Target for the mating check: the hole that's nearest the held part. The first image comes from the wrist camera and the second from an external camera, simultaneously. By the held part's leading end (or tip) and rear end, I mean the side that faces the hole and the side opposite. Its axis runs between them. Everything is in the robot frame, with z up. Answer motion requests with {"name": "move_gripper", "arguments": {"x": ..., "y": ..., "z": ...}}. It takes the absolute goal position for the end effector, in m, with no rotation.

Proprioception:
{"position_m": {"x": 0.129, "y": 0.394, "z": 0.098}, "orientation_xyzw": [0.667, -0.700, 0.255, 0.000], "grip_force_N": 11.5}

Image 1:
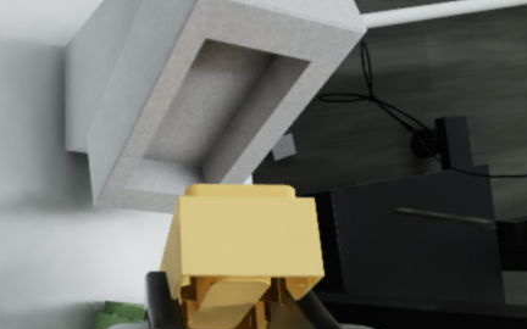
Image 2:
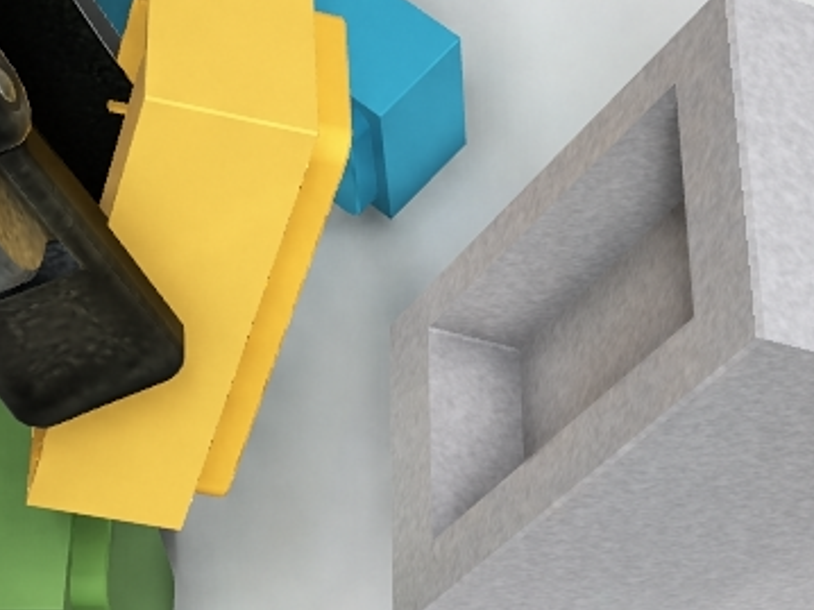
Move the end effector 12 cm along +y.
{"name": "move_gripper", "arguments": {"x": 0.129, "y": 0.514, "z": 0.098}}
